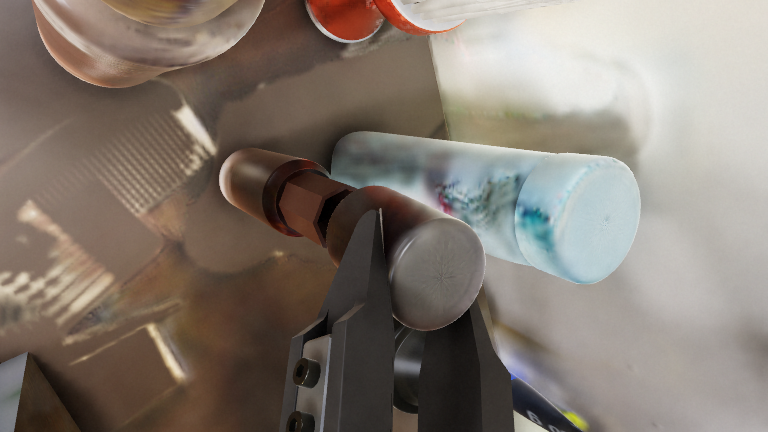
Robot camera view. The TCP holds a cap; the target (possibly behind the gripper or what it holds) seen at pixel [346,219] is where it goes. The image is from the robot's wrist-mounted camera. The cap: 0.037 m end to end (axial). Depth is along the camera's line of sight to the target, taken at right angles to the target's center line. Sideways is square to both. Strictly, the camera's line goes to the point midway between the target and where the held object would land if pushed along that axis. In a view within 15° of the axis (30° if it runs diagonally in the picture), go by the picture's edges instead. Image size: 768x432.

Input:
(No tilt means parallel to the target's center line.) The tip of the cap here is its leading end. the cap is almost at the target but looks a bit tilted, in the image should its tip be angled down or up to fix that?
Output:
its tip should be angled down.
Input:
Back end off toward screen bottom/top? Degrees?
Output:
Toward screen bottom, 4°
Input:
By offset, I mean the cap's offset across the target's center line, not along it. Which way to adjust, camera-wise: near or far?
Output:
Far.
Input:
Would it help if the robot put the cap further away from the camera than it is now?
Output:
Yes
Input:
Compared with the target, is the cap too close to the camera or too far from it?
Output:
Too close
